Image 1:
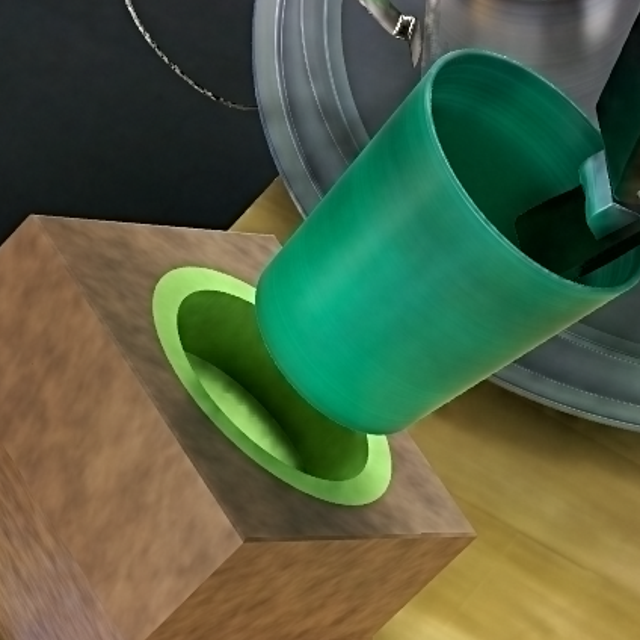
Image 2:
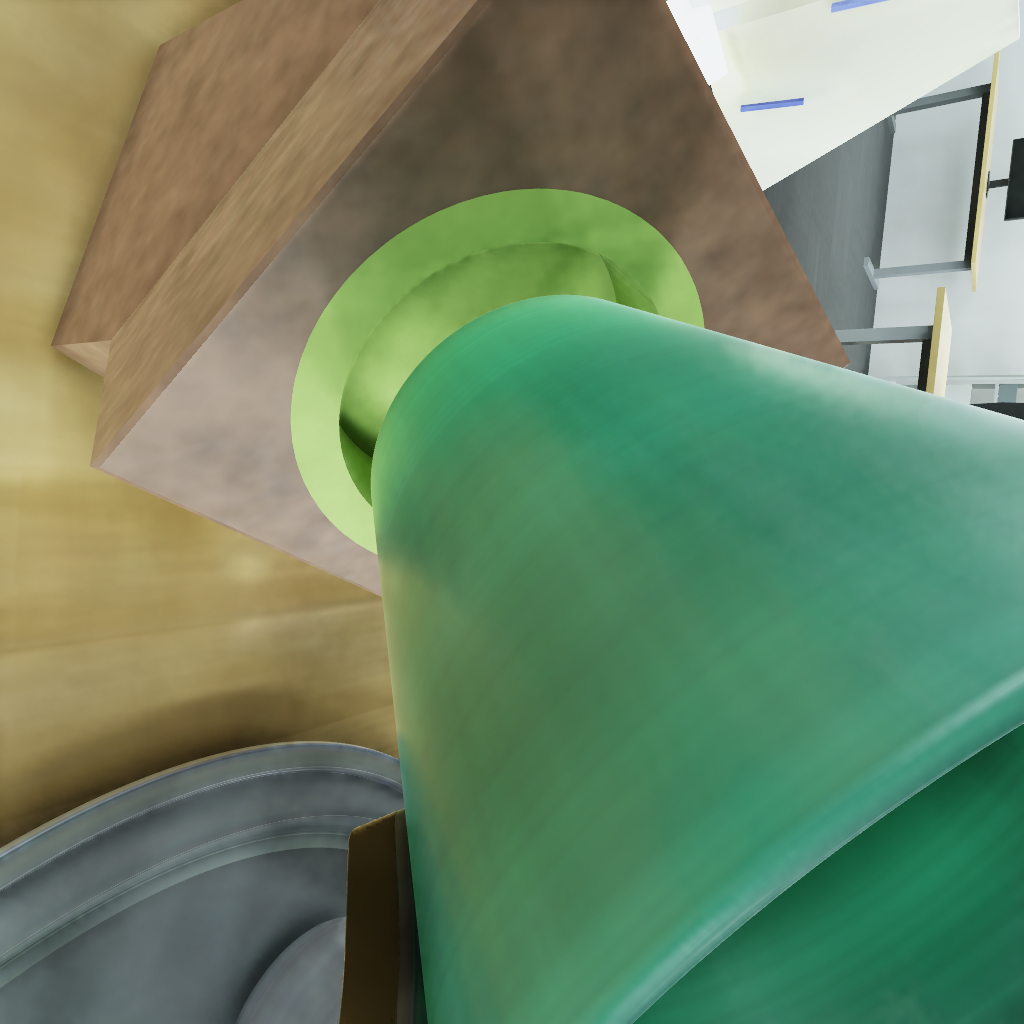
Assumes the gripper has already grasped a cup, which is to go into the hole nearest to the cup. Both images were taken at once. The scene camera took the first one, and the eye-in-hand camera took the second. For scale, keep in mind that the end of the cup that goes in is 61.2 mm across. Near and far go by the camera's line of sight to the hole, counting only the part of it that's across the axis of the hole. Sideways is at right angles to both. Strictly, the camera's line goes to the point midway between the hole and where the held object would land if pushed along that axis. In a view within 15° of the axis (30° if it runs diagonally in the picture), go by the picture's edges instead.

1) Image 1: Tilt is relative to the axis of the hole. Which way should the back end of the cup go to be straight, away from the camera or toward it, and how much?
Away from the camera, 9 degrees.
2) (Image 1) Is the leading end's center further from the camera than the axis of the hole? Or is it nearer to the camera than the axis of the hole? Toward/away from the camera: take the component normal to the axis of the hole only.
Nearer
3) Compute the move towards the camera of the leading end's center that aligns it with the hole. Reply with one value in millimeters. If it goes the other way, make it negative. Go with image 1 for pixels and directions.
-3.0
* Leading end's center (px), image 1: (334, 349)
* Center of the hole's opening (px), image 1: (273, 384)
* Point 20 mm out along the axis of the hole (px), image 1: (321, 336)
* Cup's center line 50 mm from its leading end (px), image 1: (456, 242)
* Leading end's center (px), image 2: (538, 463)
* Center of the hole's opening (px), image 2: (514, 415)
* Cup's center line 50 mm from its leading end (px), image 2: (709, 671)
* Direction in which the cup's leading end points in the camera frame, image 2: [-0.34, -0.50, 0.80]
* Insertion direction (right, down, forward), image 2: [-0.33, -0.63, 0.70]
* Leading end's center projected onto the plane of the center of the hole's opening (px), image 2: (498, 397)
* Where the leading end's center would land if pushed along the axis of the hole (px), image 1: (283, 400)
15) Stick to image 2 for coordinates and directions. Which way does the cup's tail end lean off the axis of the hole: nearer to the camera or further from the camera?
Nearer
